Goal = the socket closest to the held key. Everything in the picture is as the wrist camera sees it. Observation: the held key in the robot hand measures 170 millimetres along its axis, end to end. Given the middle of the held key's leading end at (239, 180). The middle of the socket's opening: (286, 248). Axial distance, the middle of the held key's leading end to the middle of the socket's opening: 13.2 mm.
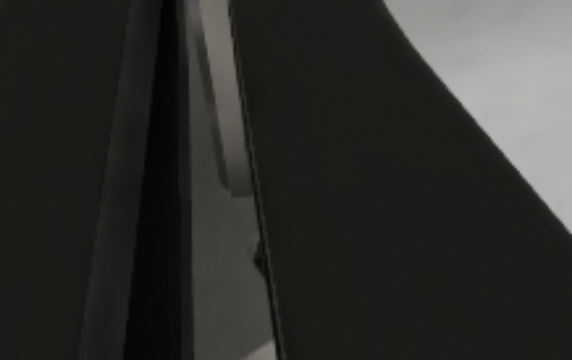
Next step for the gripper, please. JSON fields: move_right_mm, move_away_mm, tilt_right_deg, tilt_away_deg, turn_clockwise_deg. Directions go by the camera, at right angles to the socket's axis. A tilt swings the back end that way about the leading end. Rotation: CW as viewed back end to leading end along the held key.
{"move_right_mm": 7.9, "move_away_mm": -0.6, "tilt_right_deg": 7, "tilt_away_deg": 9, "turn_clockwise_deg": 0}
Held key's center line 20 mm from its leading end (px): (229, 107)
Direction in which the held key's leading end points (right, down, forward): [0.05, 0.61, 0.79]
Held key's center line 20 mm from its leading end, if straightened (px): (257, 89)
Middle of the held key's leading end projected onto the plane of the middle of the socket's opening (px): (230, 230)
